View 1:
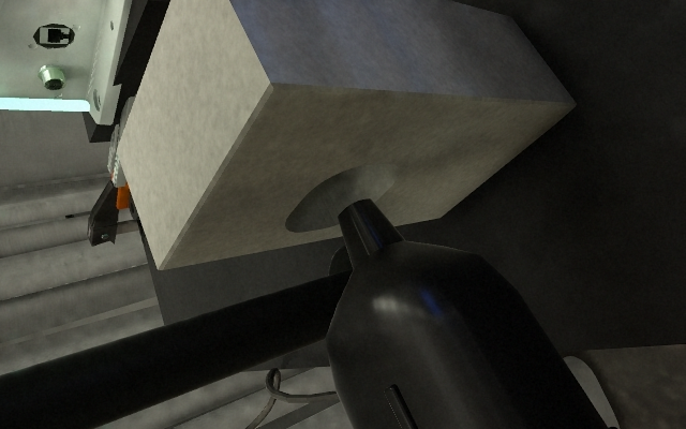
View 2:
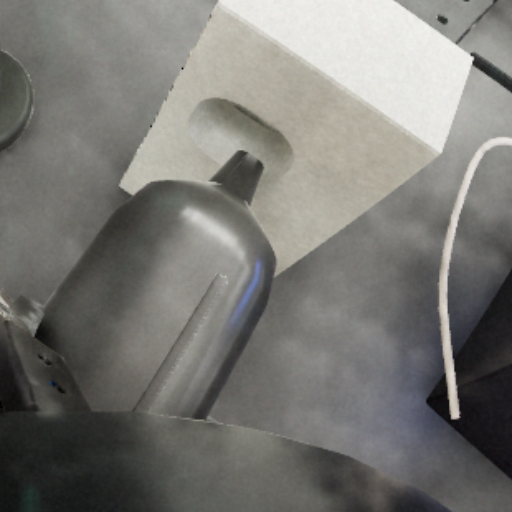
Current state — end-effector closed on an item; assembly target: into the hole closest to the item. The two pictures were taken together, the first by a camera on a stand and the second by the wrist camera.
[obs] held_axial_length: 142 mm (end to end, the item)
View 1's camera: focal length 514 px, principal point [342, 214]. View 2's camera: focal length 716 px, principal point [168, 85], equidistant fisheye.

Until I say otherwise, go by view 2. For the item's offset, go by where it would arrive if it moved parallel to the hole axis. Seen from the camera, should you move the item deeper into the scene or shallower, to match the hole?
Deeper
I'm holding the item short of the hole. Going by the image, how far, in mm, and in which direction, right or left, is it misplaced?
5.1 mm, right
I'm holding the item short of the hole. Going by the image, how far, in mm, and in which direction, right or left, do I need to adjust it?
5.1 mm, left
